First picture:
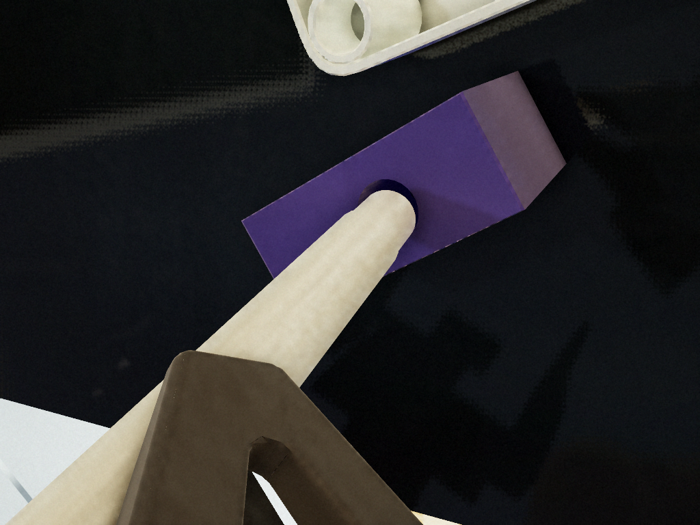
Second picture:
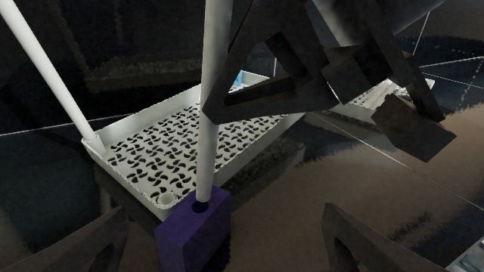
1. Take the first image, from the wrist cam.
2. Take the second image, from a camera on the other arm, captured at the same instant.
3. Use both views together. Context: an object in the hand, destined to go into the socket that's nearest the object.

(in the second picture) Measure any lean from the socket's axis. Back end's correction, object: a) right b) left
b
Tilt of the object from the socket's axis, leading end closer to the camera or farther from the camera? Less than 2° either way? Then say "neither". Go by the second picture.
neither
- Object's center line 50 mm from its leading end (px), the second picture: (207, 150)
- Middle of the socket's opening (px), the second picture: (200, 206)
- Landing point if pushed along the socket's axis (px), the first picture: (401, 207)
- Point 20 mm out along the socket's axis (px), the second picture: (198, 189)
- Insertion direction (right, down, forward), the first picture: [0.41, -0.30, 0.86]
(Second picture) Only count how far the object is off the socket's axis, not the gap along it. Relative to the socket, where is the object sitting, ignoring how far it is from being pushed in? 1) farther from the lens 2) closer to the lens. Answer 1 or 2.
1
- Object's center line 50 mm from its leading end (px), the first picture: (306, 306)
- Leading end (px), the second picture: (203, 197)
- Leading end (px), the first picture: (389, 216)
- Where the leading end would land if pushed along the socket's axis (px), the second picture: (203, 204)
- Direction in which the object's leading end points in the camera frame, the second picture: [-0.14, 0.85, 0.50]
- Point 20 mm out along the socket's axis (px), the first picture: (353, 233)
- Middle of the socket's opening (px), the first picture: (387, 211)
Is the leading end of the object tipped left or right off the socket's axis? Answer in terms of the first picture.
Left
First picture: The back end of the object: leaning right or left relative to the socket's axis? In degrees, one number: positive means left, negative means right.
-5
